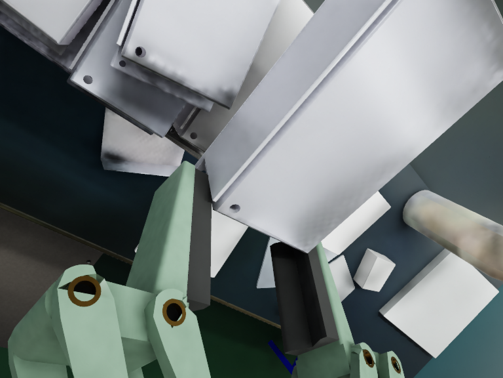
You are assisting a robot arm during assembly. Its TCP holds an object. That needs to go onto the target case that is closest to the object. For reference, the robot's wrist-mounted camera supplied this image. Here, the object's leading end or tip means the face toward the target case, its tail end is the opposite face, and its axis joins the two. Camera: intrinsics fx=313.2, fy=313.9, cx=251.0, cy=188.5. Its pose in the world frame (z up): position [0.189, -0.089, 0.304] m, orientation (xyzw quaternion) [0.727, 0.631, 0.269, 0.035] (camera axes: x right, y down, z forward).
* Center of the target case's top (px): [262, 88]
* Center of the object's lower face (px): [319, 106]
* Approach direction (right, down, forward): [-0.35, -0.39, 0.85]
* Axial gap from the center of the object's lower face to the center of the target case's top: 6.19 cm
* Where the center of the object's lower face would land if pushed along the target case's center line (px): [262, 88]

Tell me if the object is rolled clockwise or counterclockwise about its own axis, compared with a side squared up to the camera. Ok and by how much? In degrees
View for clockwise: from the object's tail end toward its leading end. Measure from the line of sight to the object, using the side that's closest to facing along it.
3.8° counterclockwise

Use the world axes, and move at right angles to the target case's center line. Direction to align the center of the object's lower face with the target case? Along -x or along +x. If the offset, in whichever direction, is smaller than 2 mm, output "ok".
ok

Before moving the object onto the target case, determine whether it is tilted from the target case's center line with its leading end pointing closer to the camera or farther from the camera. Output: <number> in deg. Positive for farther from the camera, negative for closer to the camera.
3.6

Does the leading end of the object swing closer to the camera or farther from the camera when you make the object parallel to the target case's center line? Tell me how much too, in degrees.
3.6° closer

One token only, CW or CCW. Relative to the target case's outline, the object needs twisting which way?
CW

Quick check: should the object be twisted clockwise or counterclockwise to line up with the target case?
clockwise

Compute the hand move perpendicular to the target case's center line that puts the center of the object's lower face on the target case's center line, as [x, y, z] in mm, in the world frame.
[0.3, 0.0, 0.0]

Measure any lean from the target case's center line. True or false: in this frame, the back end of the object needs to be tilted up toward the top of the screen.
True

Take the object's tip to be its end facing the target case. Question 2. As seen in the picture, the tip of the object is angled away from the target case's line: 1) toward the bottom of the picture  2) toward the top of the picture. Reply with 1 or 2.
2

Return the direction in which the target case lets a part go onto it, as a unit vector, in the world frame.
[0.00, 0.00, -1.00]
